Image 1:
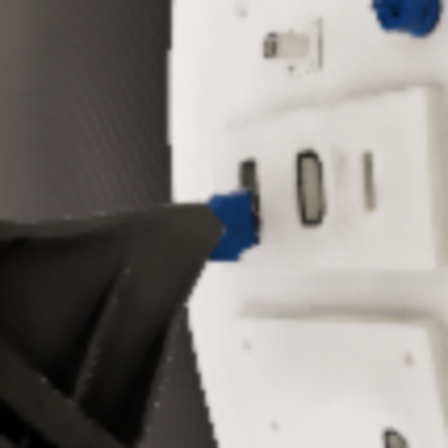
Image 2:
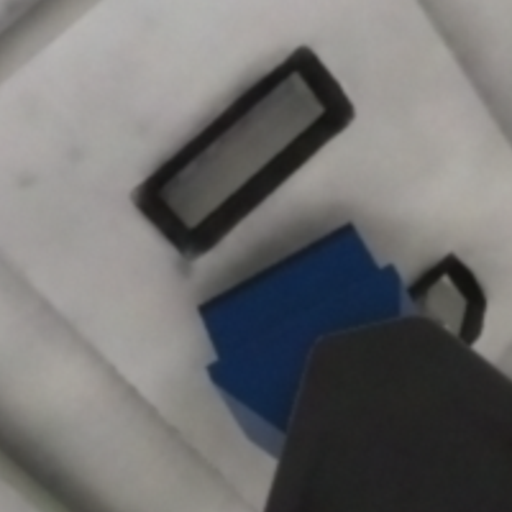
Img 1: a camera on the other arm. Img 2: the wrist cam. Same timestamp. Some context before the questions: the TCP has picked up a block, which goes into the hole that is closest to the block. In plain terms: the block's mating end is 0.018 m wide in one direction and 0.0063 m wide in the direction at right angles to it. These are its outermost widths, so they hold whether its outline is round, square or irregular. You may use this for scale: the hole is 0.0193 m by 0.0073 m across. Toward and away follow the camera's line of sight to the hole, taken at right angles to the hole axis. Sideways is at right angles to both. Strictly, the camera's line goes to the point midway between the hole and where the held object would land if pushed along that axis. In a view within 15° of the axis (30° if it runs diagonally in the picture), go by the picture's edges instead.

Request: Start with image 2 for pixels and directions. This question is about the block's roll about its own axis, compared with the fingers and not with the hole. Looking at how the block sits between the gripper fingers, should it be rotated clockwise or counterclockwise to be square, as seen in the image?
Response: Counterclockwise

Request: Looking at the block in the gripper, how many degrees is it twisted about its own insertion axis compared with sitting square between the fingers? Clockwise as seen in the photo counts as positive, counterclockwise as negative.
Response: 8°

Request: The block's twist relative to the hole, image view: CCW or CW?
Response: CW

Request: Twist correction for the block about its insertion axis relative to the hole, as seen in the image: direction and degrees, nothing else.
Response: counterclockwise 8°

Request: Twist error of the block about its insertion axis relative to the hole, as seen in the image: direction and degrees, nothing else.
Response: clockwise 8°

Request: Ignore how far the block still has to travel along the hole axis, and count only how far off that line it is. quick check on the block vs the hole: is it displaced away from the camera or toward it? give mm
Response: away from the camera, 10.3 mm

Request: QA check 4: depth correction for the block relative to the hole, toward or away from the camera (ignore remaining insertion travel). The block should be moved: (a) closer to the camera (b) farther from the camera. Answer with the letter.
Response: a

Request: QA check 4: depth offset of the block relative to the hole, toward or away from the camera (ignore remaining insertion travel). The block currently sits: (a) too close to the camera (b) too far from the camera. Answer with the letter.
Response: b

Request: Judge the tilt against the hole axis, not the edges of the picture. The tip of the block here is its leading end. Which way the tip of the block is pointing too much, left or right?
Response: It points too much to the right.

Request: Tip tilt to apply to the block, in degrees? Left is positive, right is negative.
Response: +10°
